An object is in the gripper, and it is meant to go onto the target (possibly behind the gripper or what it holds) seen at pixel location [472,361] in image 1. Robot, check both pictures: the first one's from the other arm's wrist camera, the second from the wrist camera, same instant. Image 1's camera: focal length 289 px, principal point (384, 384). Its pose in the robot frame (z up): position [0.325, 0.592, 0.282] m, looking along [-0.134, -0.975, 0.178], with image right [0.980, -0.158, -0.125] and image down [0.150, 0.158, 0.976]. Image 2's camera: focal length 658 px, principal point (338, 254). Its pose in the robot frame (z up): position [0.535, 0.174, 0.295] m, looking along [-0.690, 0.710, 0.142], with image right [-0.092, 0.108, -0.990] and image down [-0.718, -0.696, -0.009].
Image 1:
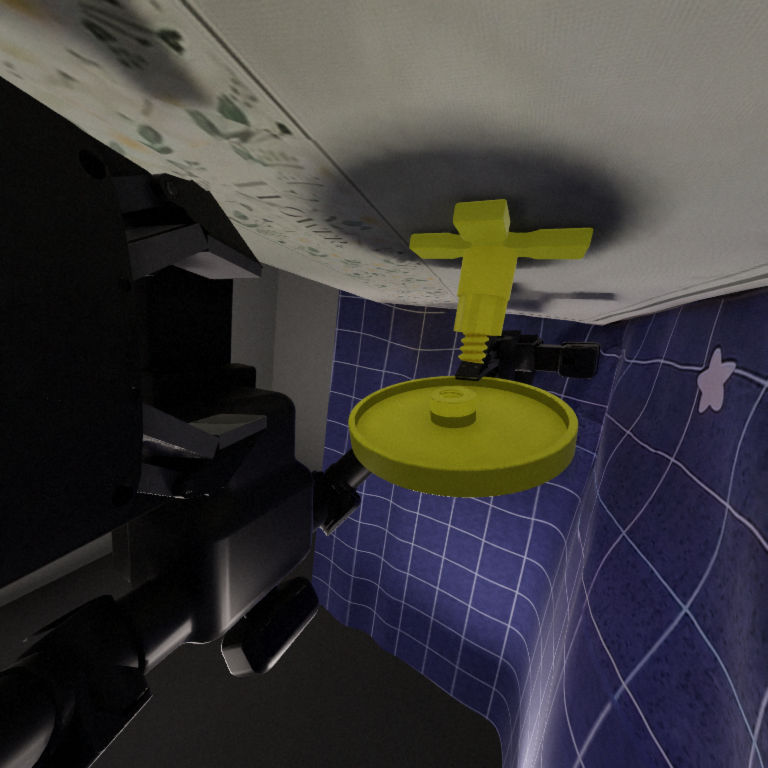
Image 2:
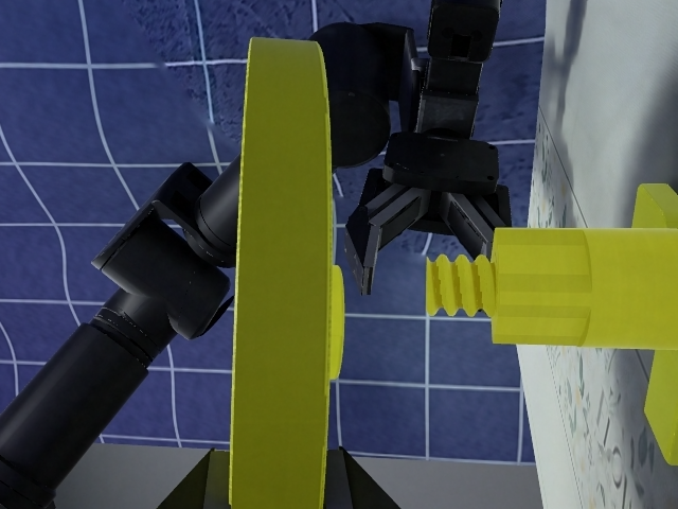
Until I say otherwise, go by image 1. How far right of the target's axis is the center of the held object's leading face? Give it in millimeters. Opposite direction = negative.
-11.8

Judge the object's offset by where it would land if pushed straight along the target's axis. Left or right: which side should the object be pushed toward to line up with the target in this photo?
right

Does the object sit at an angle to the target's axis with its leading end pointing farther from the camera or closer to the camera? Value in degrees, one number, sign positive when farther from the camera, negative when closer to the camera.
-11

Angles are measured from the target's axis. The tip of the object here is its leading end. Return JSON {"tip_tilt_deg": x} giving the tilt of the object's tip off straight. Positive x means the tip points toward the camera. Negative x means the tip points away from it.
{"tip_tilt_deg": 11}

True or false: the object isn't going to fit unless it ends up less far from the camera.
True

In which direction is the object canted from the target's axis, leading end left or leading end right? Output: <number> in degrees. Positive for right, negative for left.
-10

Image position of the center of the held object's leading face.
(452, 393)

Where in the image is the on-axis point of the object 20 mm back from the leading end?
(452, 414)

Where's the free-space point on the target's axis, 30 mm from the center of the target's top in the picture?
(465, 395)

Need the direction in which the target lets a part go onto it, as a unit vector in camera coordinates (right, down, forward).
[0.12, -0.98, -0.18]

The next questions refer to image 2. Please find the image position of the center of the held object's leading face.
(337, 321)

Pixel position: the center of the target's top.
(426, 285)

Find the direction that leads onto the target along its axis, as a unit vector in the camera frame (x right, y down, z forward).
[0.99, 0.01, -0.14]

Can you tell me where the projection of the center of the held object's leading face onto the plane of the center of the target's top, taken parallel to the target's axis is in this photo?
(426, 323)

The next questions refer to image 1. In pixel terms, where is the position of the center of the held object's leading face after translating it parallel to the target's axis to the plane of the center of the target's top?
(458, 358)
